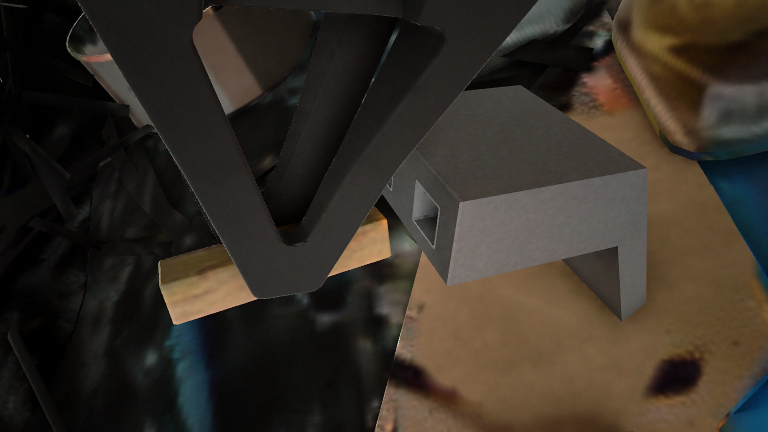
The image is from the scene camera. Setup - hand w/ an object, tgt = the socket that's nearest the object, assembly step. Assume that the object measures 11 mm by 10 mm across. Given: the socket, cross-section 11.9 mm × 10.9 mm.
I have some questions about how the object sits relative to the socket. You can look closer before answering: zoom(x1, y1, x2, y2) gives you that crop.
zoom(330, 140, 470, 280)
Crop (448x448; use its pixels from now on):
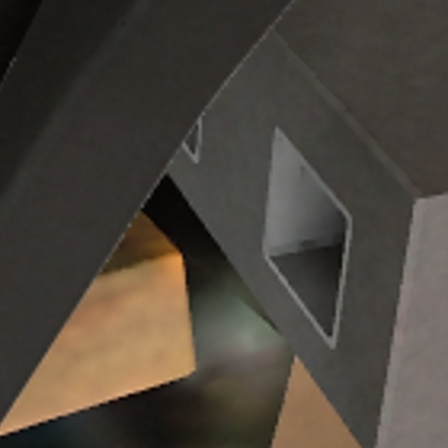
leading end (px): [163, 282]
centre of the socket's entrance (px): [304, 237]
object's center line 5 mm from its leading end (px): [99, 301]
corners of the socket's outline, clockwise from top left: [278, 134], [348, 219], [331, 342], [265, 253]
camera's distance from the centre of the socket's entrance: 12.8 cm
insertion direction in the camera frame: [0.93, -0.17, 0.33]
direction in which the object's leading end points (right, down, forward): [0.92, -0.27, 0.28]
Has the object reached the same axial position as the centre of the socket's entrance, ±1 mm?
no
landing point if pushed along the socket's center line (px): [303, 255]
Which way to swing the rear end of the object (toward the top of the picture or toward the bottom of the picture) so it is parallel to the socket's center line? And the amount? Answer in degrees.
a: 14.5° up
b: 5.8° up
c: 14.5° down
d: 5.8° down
b
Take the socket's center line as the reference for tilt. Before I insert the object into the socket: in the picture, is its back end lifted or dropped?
Dropped
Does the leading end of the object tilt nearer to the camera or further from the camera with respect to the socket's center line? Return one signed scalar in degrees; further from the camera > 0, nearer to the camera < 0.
-2.7
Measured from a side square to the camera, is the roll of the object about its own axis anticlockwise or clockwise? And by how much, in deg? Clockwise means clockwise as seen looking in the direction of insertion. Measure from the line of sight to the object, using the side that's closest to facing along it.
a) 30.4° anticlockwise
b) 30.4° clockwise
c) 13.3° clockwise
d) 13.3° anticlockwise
b
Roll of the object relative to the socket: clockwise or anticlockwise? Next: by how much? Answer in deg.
anticlockwise, 9.9°
